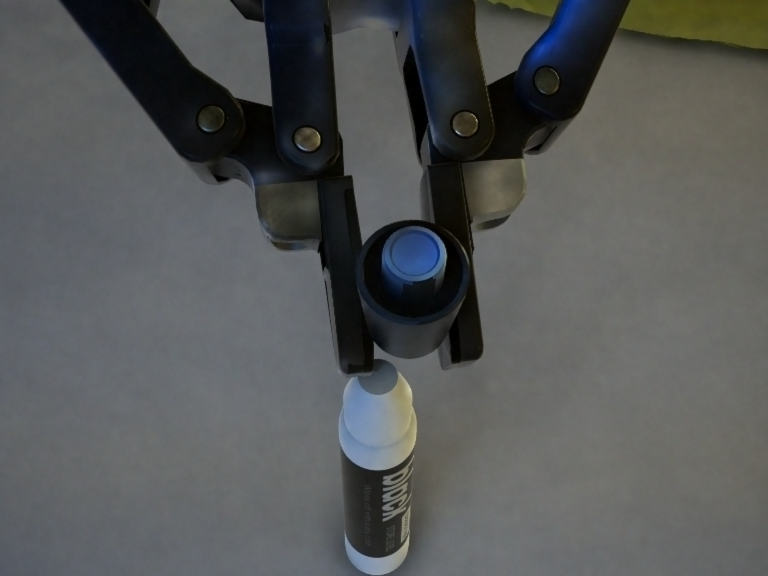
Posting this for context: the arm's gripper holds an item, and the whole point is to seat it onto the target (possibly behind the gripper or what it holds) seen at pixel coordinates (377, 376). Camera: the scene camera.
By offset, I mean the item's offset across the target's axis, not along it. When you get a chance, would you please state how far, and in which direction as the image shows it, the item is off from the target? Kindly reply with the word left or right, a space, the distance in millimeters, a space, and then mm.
right 5.5 mm
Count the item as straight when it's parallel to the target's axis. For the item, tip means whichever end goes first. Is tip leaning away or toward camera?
away
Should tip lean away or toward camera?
toward
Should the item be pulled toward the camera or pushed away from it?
pulled
